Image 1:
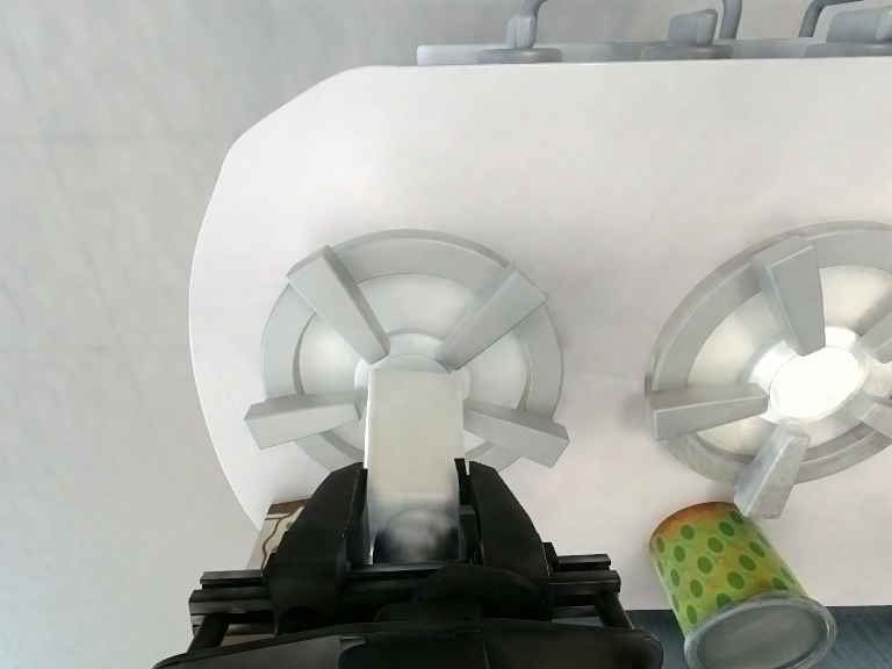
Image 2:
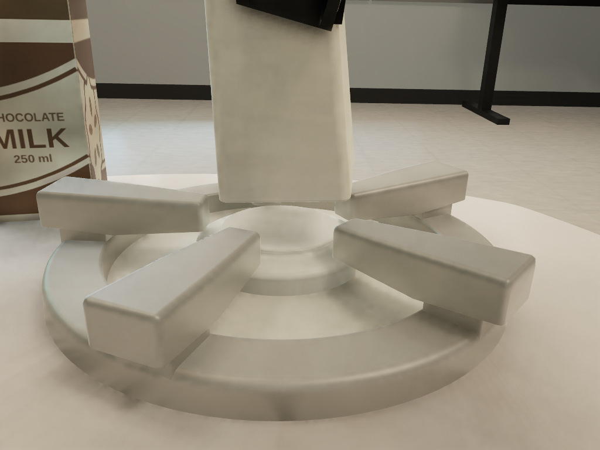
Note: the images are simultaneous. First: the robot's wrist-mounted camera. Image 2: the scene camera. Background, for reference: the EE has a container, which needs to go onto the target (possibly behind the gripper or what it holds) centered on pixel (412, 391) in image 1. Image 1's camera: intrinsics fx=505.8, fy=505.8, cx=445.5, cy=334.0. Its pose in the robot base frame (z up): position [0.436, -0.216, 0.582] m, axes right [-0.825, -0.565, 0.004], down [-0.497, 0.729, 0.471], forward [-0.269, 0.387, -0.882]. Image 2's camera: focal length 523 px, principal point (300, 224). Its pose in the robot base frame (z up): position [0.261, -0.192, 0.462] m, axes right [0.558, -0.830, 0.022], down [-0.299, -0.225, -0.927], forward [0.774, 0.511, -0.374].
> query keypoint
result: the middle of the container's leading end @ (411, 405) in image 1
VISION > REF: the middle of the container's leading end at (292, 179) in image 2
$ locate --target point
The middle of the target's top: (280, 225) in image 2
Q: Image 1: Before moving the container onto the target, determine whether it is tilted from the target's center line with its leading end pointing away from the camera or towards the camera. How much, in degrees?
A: towards, 4°
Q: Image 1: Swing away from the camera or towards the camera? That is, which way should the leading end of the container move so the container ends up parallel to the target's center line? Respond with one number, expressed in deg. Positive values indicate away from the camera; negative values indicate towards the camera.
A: 4
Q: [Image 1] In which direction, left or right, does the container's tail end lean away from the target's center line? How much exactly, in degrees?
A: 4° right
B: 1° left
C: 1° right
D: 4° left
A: A
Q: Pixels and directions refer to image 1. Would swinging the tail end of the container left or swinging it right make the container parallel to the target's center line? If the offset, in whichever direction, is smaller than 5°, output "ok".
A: ok
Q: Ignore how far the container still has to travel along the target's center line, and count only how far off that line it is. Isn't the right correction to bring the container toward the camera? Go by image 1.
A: No
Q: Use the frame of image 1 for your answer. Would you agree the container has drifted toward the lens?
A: Yes
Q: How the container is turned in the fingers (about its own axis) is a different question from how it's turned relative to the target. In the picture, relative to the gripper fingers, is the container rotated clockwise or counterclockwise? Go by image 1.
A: It's rotated clockwise.
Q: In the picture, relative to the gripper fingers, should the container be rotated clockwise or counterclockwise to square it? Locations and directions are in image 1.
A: It should be rotated counterclockwise.
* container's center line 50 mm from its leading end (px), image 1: (412, 511)
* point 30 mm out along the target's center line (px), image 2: (281, 124)
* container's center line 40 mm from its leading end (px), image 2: (281, 31)
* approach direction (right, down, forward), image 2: [-0.02, 0.93, 0.37]
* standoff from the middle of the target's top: 15 mm
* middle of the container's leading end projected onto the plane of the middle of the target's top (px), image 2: (291, 226)
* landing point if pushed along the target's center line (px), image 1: (413, 385)
